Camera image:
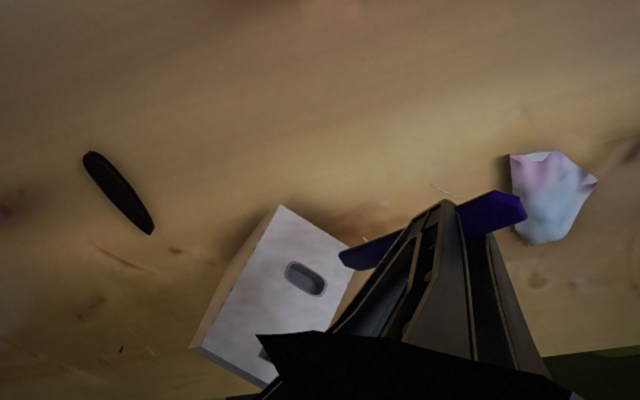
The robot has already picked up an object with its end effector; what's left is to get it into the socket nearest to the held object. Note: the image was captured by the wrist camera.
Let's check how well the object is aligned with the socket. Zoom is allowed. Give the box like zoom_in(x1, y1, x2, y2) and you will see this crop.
zoom_in(260, 210, 410, 360)
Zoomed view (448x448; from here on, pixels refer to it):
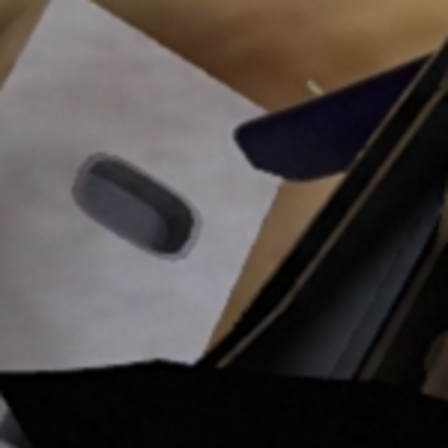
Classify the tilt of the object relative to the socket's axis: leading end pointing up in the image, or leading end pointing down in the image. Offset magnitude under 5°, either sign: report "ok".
ok
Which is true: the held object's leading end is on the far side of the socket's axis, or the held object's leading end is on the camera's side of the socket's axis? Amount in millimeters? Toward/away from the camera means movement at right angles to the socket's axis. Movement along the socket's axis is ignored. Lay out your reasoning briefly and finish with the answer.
Leading end at (260, 158), socket at (137, 206)
Gap along the axis ≈ 33.8 mm
Pushed straight in, it lands at (157, 203)
Its miss has a component of 19.5 px away from the camera
Scale that way ≈ 6.88 px/mm
Offset = 19.5 / 6.88 = 2.8 mm
Answer: Far side, 2.8 mm
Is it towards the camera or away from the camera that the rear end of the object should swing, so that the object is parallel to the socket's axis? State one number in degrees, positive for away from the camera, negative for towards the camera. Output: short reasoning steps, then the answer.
If it were straight, the object would be seen about 27° from end-on
It's seen about 31° from end-on
Its rear end leans 31 - 27 = 4° away from the camera, so its leading end points towards the camera
Answer: -4
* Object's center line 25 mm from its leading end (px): (379, 117)
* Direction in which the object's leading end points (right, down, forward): [-0.44, 0.27, 0.85]
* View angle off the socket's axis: 22°
